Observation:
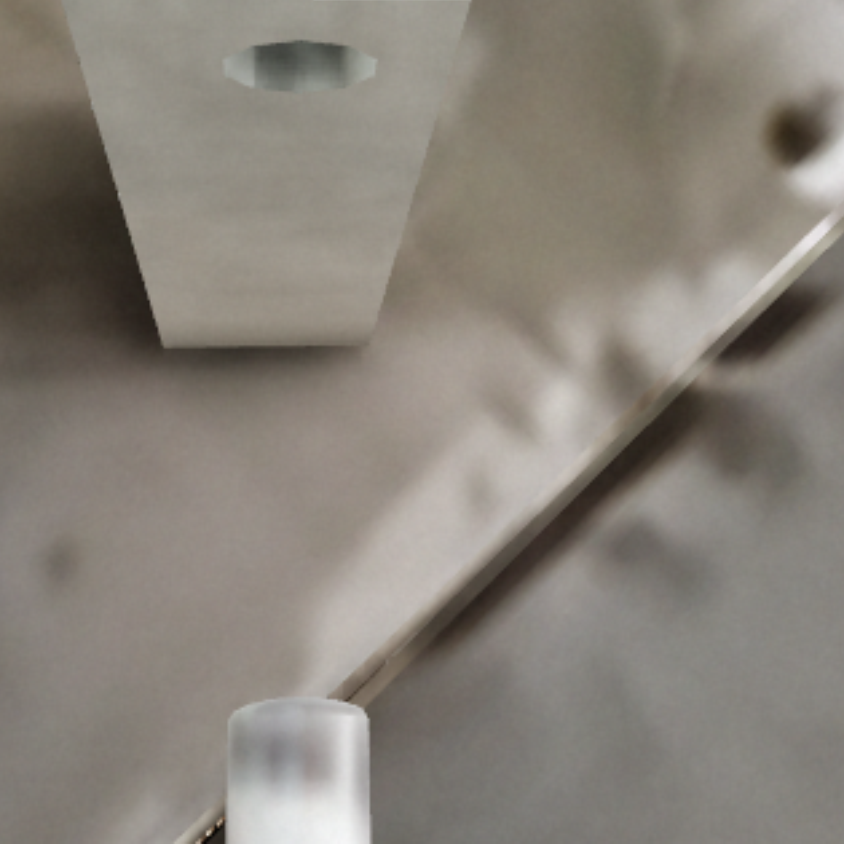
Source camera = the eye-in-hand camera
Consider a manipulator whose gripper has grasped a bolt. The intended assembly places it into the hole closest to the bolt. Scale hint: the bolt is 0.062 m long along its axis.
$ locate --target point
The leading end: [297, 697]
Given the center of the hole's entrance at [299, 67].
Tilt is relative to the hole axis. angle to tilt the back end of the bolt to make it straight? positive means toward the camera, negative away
-4°
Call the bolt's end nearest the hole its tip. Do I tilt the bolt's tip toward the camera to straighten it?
Yes.
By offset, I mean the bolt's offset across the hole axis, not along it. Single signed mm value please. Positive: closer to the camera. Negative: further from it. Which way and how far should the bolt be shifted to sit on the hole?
6.6
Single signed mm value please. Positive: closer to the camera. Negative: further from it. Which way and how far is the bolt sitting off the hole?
-6.6
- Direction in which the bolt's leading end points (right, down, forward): [-0.02, -0.90, 0.44]
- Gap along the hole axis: 27.6 mm
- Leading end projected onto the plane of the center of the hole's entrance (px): [296, 111]
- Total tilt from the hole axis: 4 degrees
